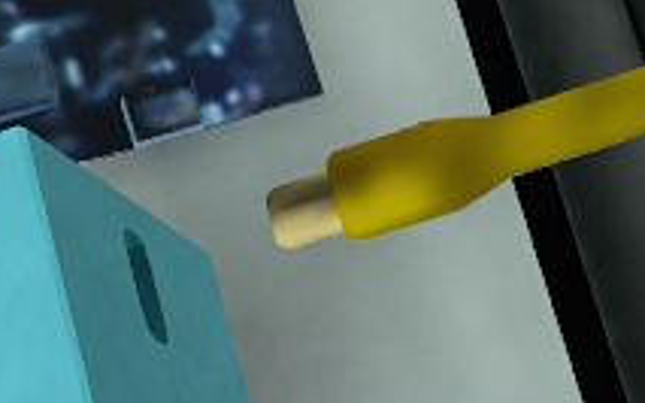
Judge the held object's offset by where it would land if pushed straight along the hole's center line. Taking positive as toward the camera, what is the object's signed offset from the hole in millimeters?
-8 mm
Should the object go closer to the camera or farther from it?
Closer
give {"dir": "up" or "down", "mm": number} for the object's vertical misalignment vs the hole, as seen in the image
{"dir": "up", "mm": 2}
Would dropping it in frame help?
Yes
